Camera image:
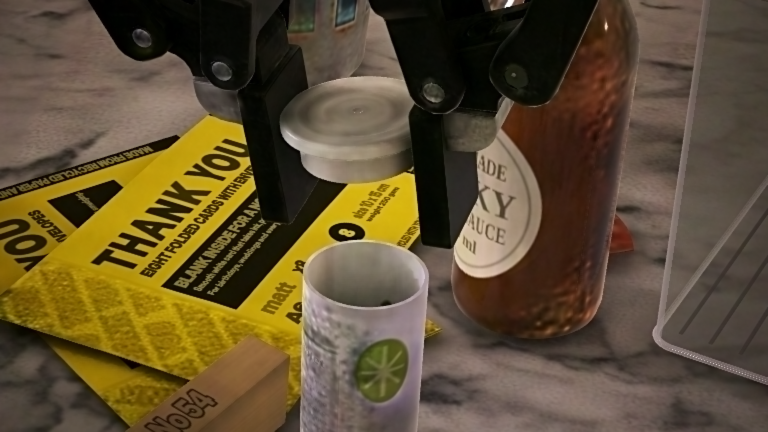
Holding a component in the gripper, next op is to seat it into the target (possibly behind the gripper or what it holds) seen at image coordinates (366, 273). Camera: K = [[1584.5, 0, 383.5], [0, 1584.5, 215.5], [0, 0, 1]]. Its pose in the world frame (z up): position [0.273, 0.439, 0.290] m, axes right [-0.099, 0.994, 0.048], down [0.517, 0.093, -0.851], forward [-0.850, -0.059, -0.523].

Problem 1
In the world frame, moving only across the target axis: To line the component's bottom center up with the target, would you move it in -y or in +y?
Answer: +y
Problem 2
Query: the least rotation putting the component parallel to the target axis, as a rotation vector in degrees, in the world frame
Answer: [-7, 0, 0]
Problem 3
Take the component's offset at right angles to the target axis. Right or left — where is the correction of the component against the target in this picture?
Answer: Right
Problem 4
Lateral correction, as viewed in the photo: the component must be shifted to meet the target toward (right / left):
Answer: Right
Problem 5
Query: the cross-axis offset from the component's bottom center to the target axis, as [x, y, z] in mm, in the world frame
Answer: [-0.3, 2.4, 0.0]
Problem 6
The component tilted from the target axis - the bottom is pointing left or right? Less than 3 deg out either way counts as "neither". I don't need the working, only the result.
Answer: Right
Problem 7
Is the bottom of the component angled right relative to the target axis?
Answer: Yes
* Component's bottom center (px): (361, 153)
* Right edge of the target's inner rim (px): (425, 276)
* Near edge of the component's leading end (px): (359, 183)
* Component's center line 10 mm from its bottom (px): (358, 113)
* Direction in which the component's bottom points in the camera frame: [0.07, 0.85, 0.52]
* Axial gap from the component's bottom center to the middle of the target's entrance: 32.5 mm
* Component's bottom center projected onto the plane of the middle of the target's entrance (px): (355, 273)
